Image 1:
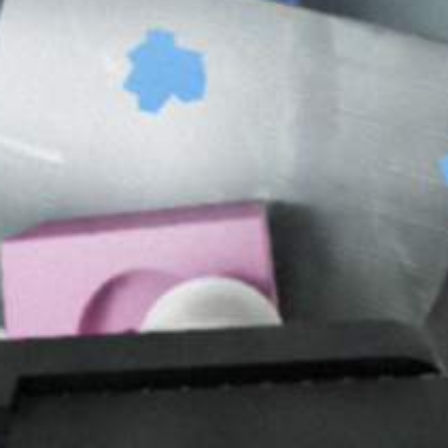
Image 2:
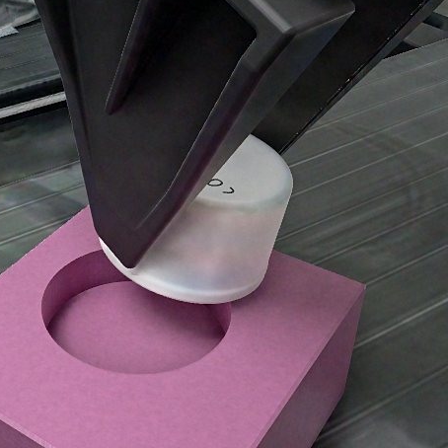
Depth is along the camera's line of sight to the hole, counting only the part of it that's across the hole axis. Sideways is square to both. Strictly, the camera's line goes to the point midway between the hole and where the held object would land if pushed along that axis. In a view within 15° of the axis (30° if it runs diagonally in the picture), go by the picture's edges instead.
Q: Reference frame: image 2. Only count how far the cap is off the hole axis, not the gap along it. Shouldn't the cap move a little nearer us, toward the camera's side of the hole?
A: Yes
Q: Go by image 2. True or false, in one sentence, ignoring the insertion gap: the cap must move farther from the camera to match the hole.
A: False, it must not move farther from the camera.
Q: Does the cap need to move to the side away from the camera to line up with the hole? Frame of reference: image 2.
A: No
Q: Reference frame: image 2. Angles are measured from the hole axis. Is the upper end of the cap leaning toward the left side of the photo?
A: No
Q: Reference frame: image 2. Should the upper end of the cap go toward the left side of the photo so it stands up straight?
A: Yes
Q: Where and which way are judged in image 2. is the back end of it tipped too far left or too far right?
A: right
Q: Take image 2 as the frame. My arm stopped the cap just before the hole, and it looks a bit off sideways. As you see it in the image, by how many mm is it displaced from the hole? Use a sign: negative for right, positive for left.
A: -10.2 mm
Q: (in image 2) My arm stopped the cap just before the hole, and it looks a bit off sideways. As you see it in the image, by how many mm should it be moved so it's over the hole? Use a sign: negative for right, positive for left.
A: +10.2 mm
